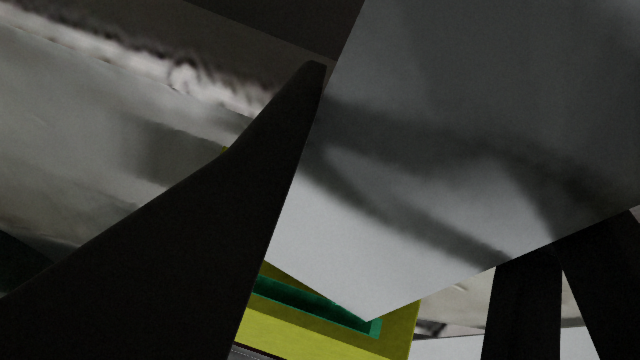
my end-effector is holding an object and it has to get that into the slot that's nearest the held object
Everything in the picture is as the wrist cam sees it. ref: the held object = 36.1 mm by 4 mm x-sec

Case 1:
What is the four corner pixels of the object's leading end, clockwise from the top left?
[259, 239], [373, 308], [366, 321], [251, 251]

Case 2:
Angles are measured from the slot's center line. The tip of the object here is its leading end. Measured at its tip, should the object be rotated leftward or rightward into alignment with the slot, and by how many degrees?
Leftward, 4.2°

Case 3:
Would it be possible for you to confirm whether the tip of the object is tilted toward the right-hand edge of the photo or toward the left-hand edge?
It is tilted toward the right-hand edge.

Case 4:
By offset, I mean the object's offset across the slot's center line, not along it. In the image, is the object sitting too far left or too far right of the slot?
Left

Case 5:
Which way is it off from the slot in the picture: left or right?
Left

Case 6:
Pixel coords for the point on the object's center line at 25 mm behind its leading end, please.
[331, 262]

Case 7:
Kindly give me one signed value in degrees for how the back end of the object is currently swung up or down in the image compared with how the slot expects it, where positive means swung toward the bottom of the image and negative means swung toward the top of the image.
+5.2°

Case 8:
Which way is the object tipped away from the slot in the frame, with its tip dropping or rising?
rising

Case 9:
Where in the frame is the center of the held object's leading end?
[312, 280]

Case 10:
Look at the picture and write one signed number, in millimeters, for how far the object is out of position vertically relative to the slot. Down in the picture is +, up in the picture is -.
-3.7 mm

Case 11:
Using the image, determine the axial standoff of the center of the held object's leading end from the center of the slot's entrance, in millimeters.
11.2

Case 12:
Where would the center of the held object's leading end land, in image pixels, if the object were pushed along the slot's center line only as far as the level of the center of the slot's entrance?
[302, 290]

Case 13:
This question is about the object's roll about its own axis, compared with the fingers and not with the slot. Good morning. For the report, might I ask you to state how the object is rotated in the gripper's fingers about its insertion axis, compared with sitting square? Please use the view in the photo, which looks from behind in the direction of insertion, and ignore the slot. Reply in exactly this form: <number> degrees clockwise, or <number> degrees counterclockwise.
13.6 degrees clockwise

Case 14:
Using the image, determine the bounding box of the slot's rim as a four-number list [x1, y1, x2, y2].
[245, 272, 373, 334]

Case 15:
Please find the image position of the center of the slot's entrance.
[310, 303]

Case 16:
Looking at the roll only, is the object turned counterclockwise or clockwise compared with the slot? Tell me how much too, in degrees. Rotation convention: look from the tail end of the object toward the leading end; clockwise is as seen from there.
11.7° clockwise

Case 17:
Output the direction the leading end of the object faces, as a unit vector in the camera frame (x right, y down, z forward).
[-0.19, 0.30, 0.93]
